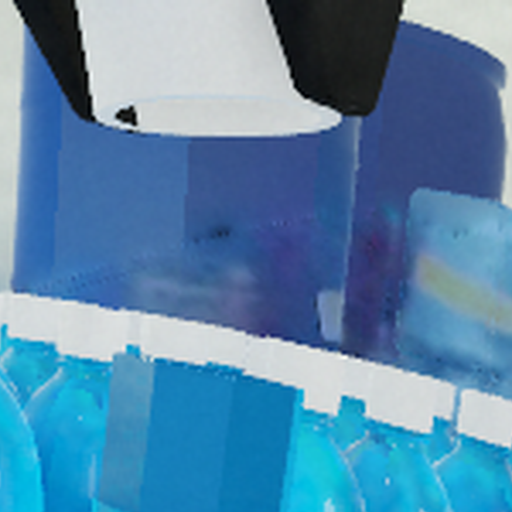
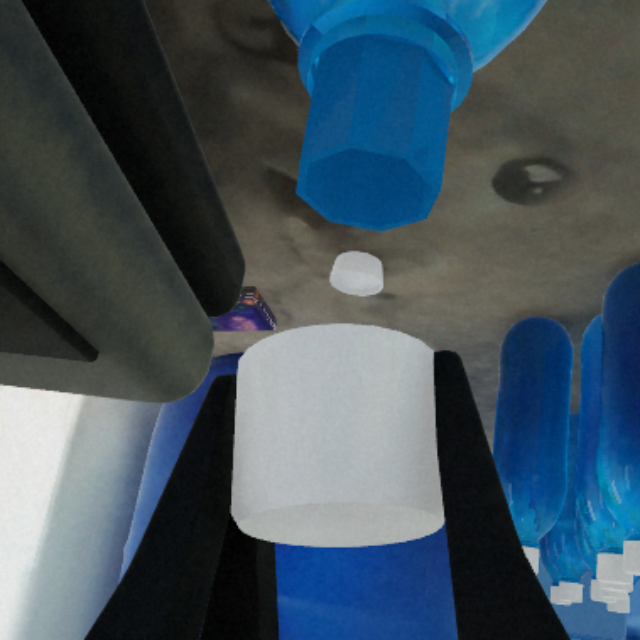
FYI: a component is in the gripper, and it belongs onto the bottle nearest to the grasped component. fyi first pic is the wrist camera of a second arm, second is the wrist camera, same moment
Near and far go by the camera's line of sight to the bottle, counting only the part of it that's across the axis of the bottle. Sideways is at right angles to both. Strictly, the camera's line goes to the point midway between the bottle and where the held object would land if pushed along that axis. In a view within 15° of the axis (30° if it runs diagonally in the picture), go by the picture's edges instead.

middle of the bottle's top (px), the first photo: (210,369)
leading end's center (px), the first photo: (217,116)
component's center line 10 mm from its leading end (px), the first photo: (206,43)
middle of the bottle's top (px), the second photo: (366,191)
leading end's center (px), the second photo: (338,372)
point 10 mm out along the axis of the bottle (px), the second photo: (358,242)
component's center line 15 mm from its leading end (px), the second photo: (339,466)
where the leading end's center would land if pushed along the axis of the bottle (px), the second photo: (367,182)
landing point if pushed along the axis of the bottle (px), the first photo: (196,367)
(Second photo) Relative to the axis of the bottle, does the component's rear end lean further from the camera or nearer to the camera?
nearer
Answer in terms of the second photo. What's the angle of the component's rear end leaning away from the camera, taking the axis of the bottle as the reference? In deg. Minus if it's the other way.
-6
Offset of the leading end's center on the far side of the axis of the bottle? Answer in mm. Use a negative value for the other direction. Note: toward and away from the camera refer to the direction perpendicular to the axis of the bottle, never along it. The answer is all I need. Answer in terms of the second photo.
-2.5
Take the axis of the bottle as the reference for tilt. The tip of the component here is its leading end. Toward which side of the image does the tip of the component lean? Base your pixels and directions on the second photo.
Left
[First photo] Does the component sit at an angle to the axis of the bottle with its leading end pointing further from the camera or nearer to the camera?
nearer
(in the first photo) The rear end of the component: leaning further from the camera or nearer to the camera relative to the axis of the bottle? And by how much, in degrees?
3° further
